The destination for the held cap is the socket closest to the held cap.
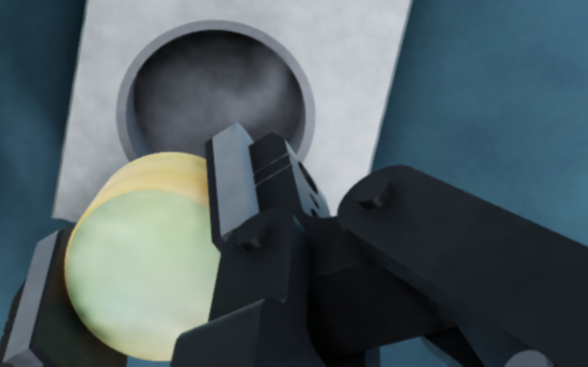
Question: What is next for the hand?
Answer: Swing the held cap's rear end 4° right and 3° to the far side, pivoting on its leading end. Shift the held cap 4.1 mm right and 20.8 mm to the near side. Then push it straight in.
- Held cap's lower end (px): (174, 233)
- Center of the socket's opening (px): (215, 117)
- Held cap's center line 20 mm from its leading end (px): (156, 275)
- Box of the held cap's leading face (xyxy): [91, 151, 258, 312]
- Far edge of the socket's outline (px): (201, 200)
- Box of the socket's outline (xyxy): [126, 30, 305, 201]
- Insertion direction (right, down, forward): [0.04, -0.23, 0.97]
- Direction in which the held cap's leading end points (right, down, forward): [0.10, -0.18, 0.98]
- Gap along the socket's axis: 10.1 mm
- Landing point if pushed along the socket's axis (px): (178, 212)
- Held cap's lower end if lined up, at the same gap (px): (213, 133)
